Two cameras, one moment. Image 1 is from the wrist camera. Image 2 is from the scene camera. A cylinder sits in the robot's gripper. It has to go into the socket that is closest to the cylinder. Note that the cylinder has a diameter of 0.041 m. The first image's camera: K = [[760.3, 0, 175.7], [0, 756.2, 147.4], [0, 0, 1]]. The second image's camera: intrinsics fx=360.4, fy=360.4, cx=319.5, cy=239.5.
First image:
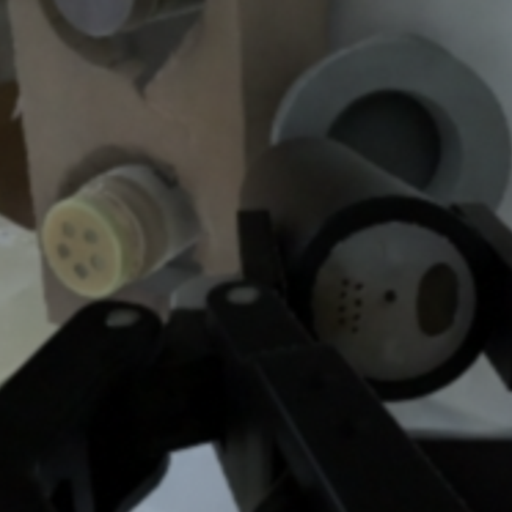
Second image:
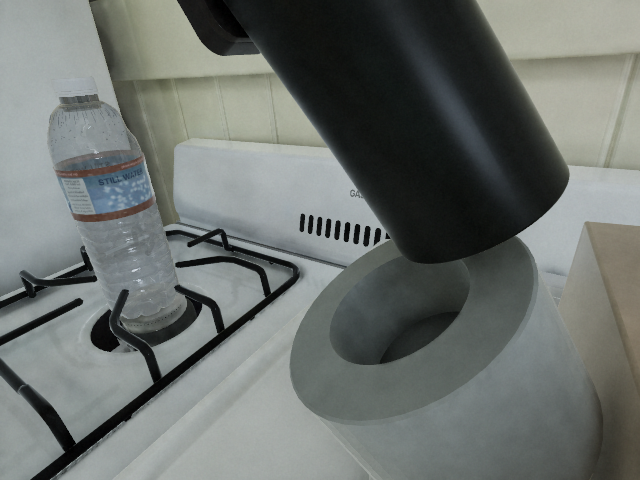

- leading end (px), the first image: (307, 204)
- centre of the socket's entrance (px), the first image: (391, 157)
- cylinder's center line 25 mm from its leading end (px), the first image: (322, 222)
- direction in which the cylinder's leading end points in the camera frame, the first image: [0.02, -0.12, 0.99]
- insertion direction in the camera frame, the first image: [0.10, -0.09, 0.99]
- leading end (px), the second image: (474, 209)
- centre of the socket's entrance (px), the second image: (393, 300)
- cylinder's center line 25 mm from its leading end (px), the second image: (420, 123)
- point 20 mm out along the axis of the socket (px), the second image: (355, 245)
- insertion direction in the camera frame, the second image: [0.55, 0.76, 0.34]
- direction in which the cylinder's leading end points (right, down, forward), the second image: [0.60, 0.76, 0.27]
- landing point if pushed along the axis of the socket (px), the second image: (494, 248)
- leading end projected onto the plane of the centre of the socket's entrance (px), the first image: (304, 197)
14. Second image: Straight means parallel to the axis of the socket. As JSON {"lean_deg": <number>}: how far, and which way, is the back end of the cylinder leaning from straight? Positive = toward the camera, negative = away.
{"lean_deg": -4}
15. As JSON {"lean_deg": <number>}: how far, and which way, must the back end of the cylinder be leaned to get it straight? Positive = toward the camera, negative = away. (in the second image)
{"lean_deg": 4}
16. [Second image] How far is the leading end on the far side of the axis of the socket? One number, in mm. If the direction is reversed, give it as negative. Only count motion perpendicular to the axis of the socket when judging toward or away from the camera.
-0.4
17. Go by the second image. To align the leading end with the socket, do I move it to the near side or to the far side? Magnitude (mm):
far side, 0.4 mm
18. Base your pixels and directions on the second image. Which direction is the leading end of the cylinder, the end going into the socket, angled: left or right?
right
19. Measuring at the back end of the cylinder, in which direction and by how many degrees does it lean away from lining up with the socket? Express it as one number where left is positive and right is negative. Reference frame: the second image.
+3°
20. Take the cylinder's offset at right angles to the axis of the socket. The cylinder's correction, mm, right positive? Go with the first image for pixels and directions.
26.1 mm
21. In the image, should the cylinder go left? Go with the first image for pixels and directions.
No
